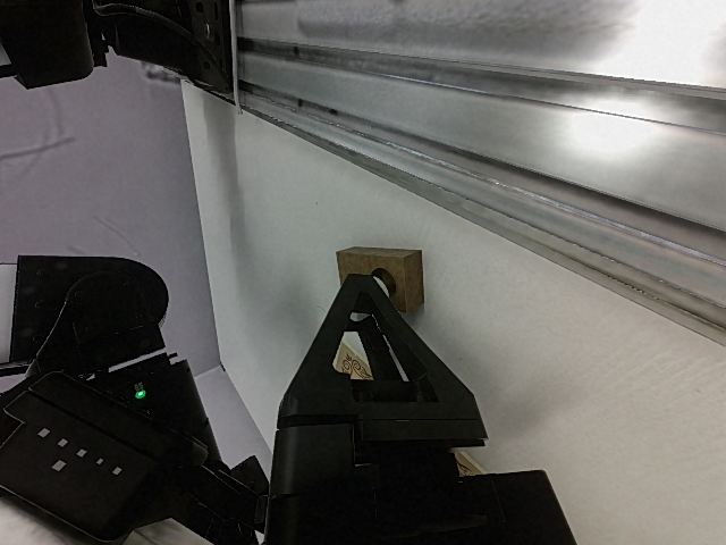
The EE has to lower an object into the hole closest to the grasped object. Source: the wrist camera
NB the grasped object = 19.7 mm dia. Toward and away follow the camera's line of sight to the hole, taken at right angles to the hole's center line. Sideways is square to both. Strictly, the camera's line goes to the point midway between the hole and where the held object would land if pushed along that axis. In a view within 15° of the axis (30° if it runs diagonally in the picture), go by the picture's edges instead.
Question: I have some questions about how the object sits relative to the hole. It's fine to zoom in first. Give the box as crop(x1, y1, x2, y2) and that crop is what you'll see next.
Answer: crop(320, 200, 440, 320)
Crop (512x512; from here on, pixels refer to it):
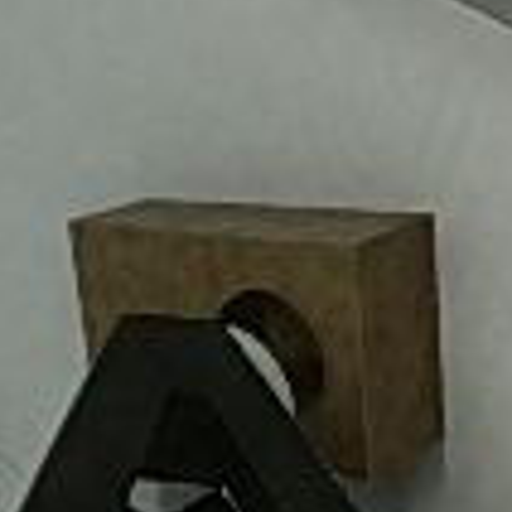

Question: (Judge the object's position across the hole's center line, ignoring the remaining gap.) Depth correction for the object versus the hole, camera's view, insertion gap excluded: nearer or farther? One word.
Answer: farther

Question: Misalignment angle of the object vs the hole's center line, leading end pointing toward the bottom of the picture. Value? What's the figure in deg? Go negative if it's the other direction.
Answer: -2

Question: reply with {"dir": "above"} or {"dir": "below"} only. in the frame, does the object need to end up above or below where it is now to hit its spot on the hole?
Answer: {"dir": "above"}

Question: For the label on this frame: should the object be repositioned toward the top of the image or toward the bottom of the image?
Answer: Top

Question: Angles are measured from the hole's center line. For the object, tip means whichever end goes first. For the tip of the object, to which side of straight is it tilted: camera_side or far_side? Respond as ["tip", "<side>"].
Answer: ["tip", "camera_side"]

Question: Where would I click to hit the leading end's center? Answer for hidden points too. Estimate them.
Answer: (244, 391)

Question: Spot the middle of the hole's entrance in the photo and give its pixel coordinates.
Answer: (266, 358)

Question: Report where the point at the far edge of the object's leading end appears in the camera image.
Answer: (209, 407)

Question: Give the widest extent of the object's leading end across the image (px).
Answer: 140

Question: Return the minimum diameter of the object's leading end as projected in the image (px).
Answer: 82

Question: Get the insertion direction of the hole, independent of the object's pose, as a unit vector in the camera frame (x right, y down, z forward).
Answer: [0.69, -0.27, 0.67]

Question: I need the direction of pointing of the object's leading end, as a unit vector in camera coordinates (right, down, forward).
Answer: [0.75, -0.34, 0.57]

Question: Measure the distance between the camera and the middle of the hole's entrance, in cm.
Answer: 16.1 cm

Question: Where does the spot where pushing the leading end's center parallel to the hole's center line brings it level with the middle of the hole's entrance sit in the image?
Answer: (294, 366)

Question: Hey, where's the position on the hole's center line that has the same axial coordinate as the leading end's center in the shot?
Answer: (216, 381)
